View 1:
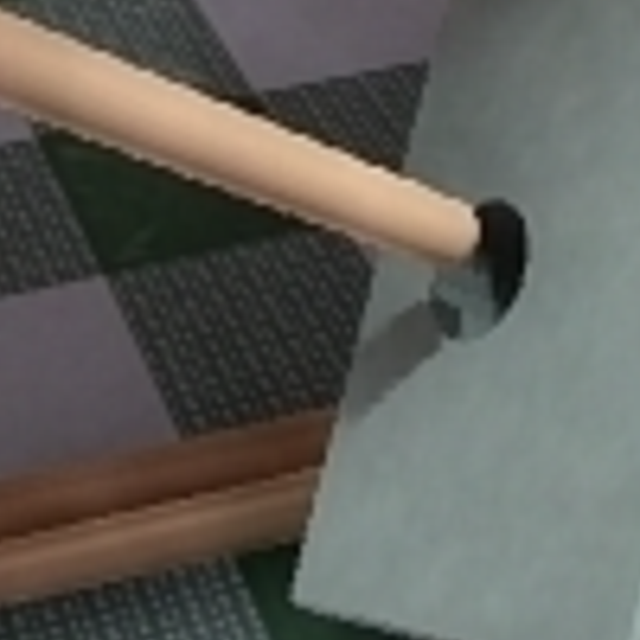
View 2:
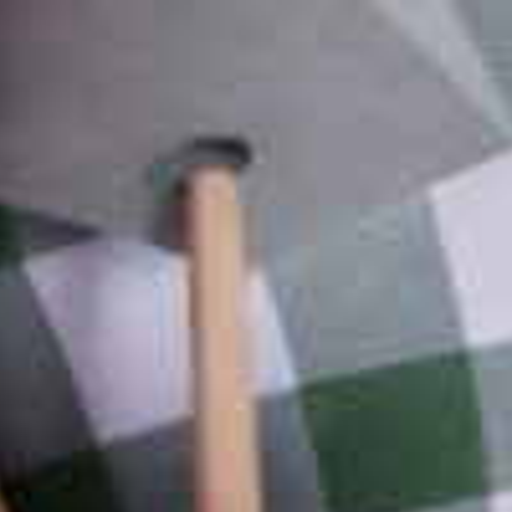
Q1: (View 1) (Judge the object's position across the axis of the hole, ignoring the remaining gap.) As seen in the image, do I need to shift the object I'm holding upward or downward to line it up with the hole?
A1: downward
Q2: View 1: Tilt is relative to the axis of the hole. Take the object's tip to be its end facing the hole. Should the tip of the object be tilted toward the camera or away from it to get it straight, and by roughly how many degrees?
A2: Away from the camera, 15°
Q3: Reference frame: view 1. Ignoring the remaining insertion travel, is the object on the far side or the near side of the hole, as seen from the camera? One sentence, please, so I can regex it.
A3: It is on the near side.
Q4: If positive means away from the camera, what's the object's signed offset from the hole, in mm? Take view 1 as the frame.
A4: -1.4 mm
